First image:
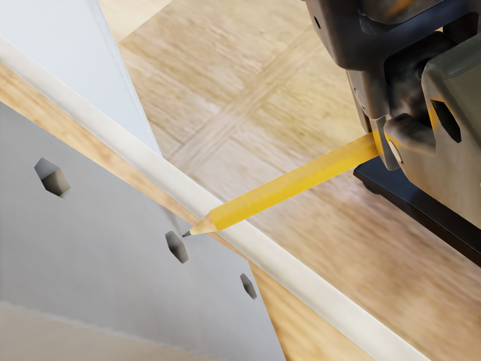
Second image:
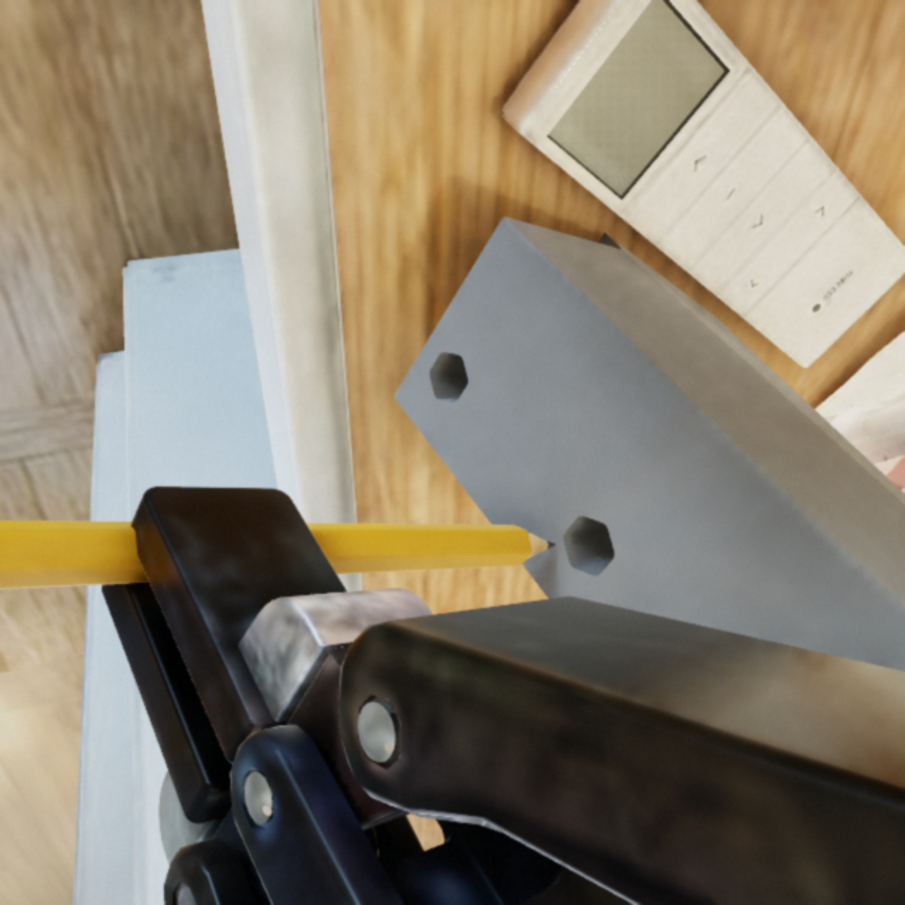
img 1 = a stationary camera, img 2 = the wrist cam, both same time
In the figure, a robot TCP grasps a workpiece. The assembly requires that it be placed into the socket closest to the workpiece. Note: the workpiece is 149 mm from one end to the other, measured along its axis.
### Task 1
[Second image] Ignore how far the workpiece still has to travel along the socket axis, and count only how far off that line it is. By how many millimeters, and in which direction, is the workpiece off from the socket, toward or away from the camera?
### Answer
7.8 mm away from the camera
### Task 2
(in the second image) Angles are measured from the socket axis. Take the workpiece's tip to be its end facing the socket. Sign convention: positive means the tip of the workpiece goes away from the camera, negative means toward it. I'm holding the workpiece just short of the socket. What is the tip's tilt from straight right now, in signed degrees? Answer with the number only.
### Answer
-2
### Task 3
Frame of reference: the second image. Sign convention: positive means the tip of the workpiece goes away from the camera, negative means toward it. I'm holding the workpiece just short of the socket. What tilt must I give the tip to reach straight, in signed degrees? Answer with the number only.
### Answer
2
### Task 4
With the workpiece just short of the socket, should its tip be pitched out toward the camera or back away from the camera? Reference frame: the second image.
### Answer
Back away from the camera
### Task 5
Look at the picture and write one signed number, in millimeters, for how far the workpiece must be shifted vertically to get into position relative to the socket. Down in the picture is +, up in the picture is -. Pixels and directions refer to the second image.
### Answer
+1.5 mm
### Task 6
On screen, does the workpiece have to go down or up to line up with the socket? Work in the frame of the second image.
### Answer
Down
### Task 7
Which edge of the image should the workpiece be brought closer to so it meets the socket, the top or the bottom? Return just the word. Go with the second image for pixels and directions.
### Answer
bottom
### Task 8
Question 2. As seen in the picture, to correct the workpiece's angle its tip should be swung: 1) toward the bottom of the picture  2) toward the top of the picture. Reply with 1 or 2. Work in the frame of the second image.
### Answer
2
